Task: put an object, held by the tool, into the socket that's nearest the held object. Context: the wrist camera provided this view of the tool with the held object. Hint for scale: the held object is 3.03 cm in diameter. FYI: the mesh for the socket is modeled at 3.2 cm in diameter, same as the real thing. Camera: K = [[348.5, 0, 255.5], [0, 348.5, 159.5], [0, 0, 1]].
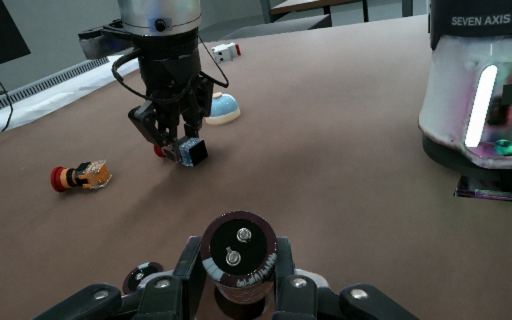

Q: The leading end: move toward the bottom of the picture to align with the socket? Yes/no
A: Yes

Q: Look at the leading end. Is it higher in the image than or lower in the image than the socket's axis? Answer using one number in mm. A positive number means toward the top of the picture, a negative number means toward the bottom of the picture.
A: 4.2

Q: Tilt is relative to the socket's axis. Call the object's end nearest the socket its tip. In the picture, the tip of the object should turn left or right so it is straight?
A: left

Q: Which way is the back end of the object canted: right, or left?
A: It's canted left.

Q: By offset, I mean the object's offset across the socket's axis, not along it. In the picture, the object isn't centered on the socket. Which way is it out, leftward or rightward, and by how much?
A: Leftward, 1.1 mm

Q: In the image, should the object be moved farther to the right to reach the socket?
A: Yes

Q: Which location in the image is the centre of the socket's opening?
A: (243, 288)

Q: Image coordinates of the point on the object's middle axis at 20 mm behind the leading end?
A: (242, 262)

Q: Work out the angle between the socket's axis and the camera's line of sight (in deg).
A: 12

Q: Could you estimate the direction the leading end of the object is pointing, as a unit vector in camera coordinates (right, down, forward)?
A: [0.03, 0.50, 0.86]

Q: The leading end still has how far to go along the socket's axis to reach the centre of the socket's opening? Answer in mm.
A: Unclear when looking along the axis: about 3 to 24 mm. A side view would settle it.

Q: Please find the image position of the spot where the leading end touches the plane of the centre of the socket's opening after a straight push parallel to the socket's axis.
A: (241, 280)
